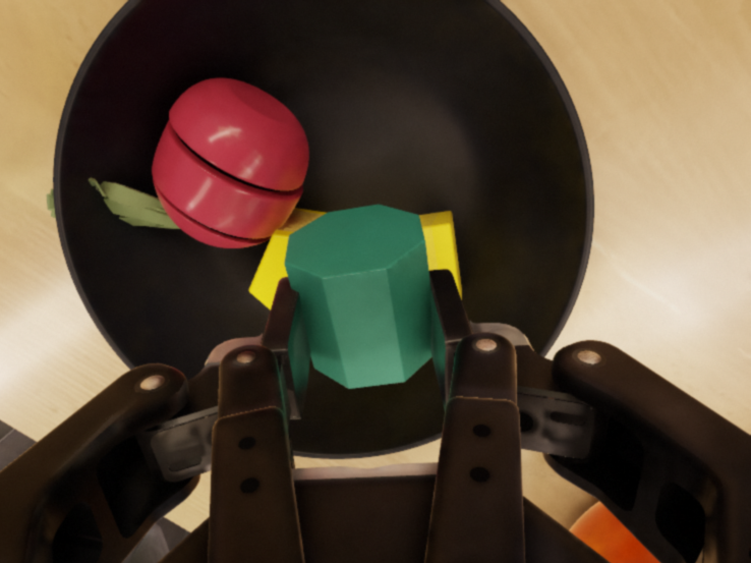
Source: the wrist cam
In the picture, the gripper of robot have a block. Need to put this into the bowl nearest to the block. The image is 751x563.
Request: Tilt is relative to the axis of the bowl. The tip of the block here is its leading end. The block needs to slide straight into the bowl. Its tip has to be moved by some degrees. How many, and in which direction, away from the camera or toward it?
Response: 9 degrees, away from the camera.

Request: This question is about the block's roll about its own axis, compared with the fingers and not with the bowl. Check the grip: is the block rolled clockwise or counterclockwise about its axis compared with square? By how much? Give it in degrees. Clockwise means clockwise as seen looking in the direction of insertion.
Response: counterclockwise, 5°
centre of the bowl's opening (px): [317, 242]
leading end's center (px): [363, 261]
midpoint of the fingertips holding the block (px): [367, 302]
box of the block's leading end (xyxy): [322, 202, 399, 312]
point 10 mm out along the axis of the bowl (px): [312, 251]
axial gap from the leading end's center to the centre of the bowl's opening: 5 mm
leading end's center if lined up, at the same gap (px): [314, 247]
